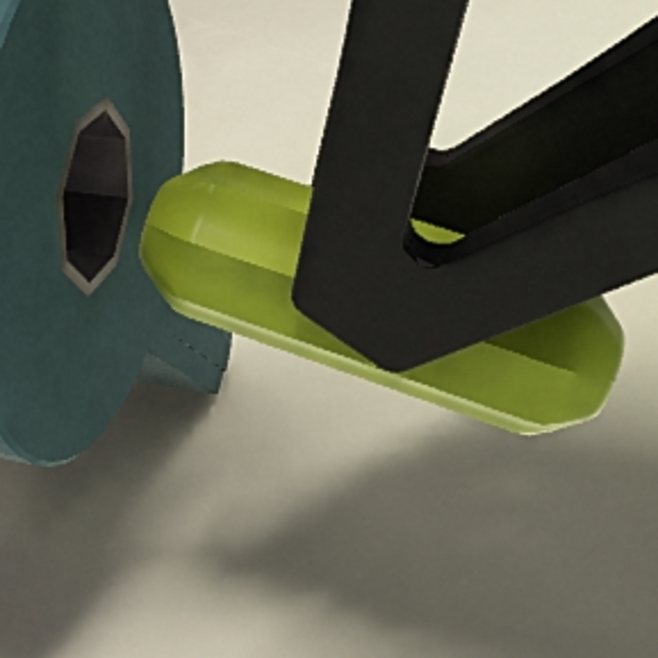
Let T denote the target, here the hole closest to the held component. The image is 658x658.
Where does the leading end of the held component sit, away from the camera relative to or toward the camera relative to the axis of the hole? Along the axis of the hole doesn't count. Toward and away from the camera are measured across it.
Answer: away
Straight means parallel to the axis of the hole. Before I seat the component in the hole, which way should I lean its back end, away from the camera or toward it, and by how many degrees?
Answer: Toward the camera, by 7.9 degrees.
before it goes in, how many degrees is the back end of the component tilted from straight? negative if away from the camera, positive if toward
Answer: -7.9°
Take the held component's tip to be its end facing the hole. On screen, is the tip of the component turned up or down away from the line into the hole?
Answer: up
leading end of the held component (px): (154, 220)
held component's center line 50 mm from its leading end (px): (567, 360)
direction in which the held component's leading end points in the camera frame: [-0.92, -0.32, 0.22]
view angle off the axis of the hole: 67.9°
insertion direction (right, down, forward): [-0.92, -0.12, 0.37]
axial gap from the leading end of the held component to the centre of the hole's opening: 6.6 mm
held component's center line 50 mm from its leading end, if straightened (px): (594, 270)
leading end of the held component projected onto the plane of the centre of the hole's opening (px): (104, 215)
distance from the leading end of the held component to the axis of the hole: 3.5 mm
